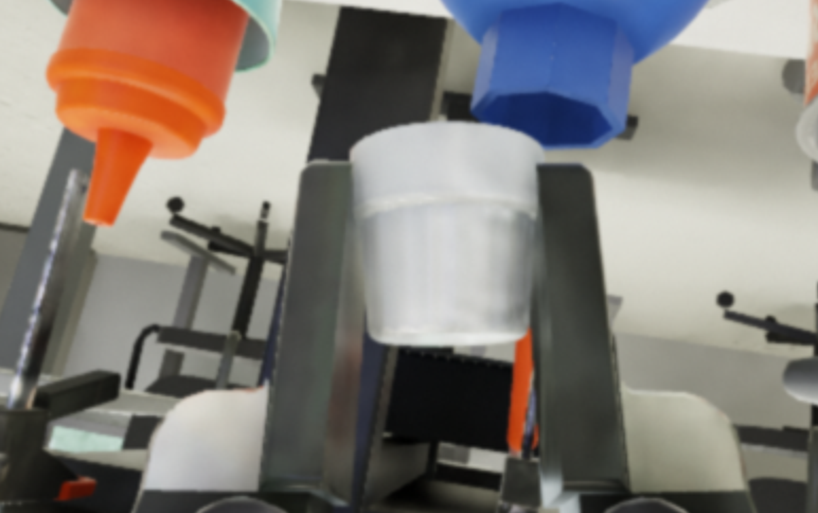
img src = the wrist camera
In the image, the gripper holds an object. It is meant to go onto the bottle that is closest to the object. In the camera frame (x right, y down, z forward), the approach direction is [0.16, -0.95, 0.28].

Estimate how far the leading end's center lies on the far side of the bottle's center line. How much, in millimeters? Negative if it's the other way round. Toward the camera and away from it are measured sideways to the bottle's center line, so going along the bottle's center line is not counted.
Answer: 2.0
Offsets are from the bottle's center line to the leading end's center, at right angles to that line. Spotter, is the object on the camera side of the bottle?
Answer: No
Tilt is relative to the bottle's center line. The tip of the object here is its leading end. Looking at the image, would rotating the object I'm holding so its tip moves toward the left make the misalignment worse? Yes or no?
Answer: Yes
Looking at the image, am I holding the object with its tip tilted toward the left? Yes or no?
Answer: Yes
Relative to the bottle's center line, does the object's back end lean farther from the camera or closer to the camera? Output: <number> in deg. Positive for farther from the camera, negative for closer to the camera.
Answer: 1
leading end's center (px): (446, 154)
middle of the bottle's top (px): (546, 121)
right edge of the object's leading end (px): (543, 154)
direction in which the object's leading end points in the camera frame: [-0.01, -0.96, 0.26]
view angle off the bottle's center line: 67 degrees
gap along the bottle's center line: 5.8 mm
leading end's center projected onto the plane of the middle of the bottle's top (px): (454, 113)
